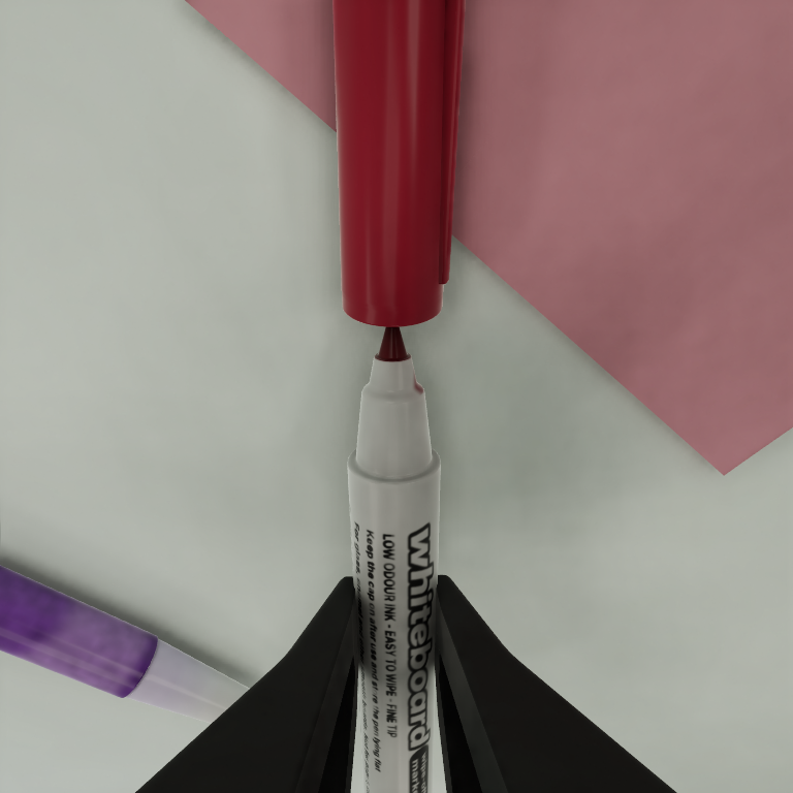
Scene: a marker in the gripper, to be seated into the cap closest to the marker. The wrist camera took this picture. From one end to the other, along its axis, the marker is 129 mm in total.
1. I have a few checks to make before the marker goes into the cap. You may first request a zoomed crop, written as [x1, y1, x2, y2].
[310, 280, 520, 490]
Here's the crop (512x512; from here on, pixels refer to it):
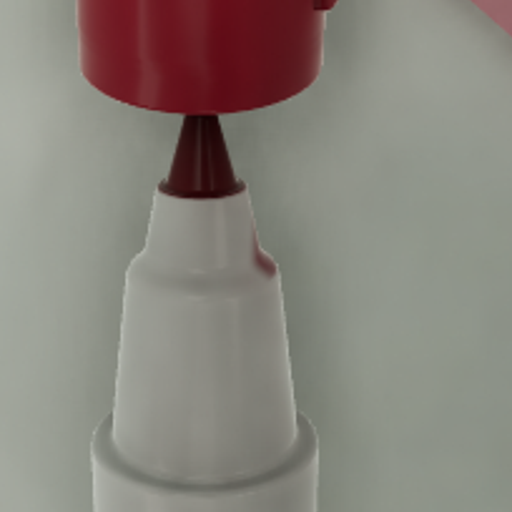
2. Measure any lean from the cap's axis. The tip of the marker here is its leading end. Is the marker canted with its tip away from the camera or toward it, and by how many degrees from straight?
Tip away from the camera, 11°
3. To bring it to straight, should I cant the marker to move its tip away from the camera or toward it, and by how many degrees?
Tip toward the camera, 11°
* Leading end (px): (200, 95)
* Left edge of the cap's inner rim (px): (93, 63)
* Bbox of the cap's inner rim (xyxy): [93, 23, 306, 110]
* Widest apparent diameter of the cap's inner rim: 213 px
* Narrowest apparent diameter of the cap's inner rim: 87 px
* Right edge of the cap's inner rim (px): (308, 63)
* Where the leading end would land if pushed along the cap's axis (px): (200, 63)
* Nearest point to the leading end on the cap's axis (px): (200, 94)
